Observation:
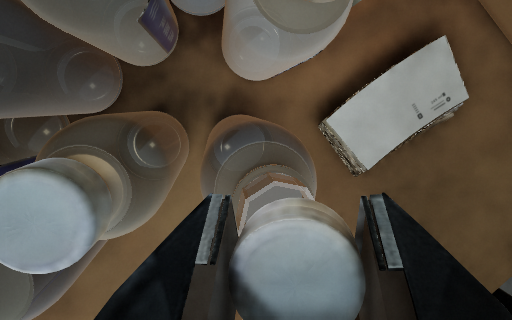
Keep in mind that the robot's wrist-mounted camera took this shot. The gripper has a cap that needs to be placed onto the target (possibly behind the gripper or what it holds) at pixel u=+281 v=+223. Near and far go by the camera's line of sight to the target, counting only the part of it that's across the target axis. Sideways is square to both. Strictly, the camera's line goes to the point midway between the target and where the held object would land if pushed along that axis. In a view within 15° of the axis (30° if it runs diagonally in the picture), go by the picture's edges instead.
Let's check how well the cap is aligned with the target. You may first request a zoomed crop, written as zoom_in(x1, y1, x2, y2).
zoom_in(170, 100, 390, 320)
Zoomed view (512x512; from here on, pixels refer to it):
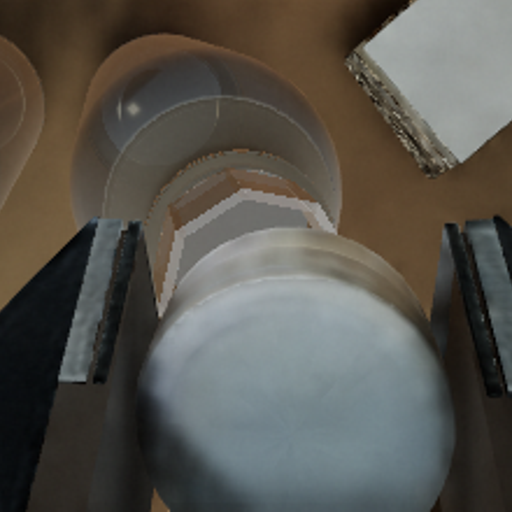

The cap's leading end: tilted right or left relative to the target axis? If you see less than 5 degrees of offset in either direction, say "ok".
Right

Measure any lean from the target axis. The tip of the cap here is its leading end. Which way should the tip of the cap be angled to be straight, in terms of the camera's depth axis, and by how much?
Toward the camera, 7°

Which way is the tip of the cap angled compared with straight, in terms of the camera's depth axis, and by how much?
Away from the camera, 7°

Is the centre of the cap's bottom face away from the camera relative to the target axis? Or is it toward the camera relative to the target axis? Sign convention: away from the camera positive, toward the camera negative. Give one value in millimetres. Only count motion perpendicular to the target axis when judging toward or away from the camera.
5

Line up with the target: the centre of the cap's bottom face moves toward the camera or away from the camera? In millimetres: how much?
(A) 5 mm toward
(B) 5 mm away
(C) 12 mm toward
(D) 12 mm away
A

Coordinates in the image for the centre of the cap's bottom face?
[293, 358]

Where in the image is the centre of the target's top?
[258, 286]

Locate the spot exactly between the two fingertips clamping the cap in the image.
[292, 314]

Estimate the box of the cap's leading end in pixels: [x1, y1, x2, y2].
[158, 225, 434, 486]

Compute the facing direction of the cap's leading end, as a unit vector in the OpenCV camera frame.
[0.13, -0.14, 0.98]

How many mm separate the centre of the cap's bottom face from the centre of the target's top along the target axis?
13 mm

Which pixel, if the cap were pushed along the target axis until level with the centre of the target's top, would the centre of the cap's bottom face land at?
[271, 317]
